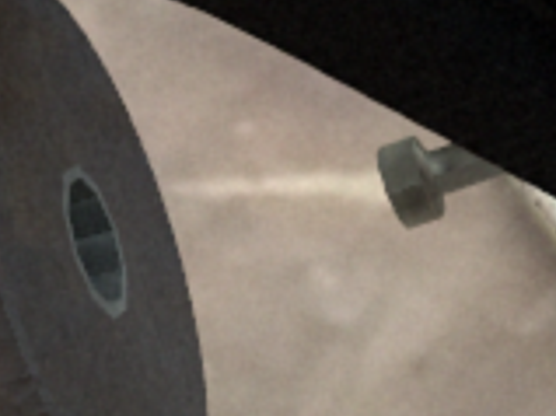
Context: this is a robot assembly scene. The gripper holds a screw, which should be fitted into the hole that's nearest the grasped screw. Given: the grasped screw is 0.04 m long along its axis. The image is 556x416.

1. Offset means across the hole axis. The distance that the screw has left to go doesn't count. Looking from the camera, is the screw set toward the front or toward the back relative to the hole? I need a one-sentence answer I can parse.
It is set toward the back.
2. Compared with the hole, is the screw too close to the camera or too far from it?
Too far
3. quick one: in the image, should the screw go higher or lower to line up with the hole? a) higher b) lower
a
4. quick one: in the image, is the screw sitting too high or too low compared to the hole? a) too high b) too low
b
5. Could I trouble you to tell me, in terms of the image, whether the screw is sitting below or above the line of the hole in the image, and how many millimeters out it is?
Below, 2.5 mm
